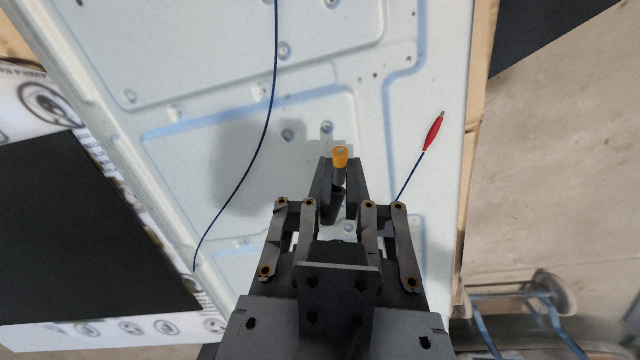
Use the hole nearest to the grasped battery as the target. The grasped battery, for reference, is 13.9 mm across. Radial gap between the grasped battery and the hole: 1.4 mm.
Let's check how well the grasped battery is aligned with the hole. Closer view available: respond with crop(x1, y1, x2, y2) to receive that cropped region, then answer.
crop(300, 120, 400, 220)
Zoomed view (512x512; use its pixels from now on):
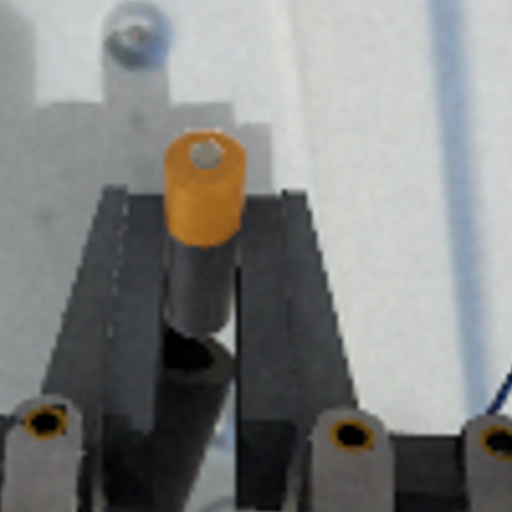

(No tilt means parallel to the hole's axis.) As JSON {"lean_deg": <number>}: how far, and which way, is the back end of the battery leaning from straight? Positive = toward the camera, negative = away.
{"lean_deg": 34.6}

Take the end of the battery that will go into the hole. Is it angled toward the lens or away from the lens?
Away from the lens

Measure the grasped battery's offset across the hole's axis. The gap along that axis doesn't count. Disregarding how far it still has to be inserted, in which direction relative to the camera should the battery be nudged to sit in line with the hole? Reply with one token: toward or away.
toward

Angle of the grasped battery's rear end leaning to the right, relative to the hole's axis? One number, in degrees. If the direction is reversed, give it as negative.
-8.9

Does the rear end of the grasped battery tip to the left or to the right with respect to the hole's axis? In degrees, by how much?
8.9 degrees left
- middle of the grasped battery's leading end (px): (199, 312)
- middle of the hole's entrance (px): (173, 348)
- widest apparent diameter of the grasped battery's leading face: 67 px
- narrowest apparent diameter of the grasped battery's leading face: 56 px
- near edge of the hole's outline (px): (167, 367)
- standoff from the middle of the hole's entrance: 4.6 mm
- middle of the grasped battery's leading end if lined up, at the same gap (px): (180, 329)
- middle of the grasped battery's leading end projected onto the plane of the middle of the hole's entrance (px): (192, 330)
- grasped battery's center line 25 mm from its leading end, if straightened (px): (236, 203)
